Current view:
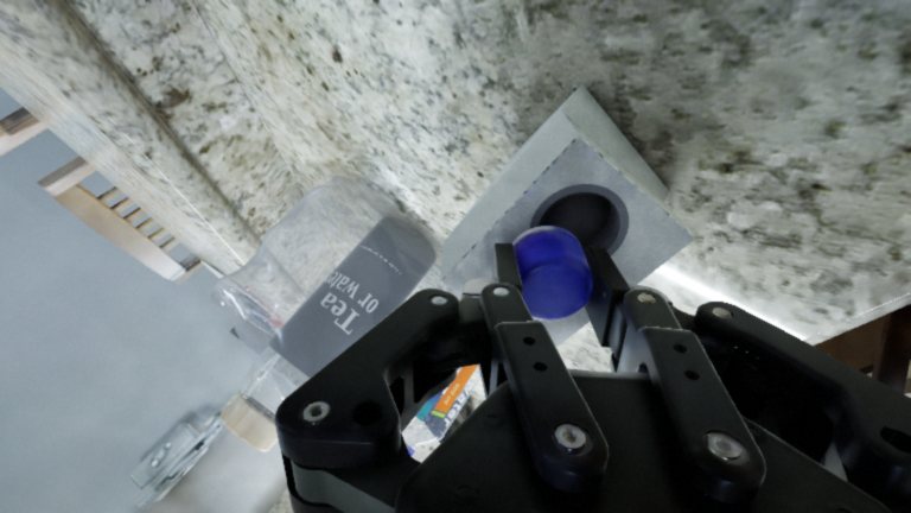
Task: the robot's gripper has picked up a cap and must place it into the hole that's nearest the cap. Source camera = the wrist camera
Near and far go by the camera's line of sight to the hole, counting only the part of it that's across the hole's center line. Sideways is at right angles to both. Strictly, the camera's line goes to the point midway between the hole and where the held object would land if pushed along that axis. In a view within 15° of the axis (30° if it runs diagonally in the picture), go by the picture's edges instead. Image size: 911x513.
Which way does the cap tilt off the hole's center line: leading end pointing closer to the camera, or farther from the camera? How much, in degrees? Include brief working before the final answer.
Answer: Leading end at (544, 258)
20 mm back along its center line: (551, 287)
If it were straight, that would be at (552, 288)
The difference has a component of 1.1 px closer to the camera
At about 2.16 px/mm, that's 1.1 / 2.16 = 0.5 mm
Its tail end leans asin(0.5 / 20) = 1° that way, so its leading end points farther from the camera
=> Farther, 1 degree
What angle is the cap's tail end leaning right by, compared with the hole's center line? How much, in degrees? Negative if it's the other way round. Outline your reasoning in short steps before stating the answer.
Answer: Leading end at (544, 258)
20 mm back along its center line: (551, 287)
If it were straight, that would be at (552, 288)
The difference has a component of 0.2 px left
At about 2.76 px/mm, that's 0.2 / 2.76 = 0.1 mm
Its tail end leans asin(0.1 / 20) = 0° that way
=> 0
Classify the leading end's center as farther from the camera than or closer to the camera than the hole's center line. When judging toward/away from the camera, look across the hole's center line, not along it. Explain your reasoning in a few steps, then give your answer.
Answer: Leading end at (544, 258), hole at (578, 229)
Gap along the axis ≈ 3.5 mm
Pushed straight in, it lands at (543, 254)
Its miss has a component of 12.2 px farther from the camera
Scale that way ≈ 2.07 px/mm
Offset = 12.2 / 2.07 = 5.9 mm
=> Farther
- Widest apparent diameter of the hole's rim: 84 px
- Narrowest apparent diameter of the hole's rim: 69 px
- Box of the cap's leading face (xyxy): [506, 225, 582, 289]
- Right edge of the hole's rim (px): (619, 215)
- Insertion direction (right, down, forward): [0.03, -0.54, 0.84]
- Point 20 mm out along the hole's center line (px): (590, 256)
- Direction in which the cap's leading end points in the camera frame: [0.05, -0.52, 0.85]
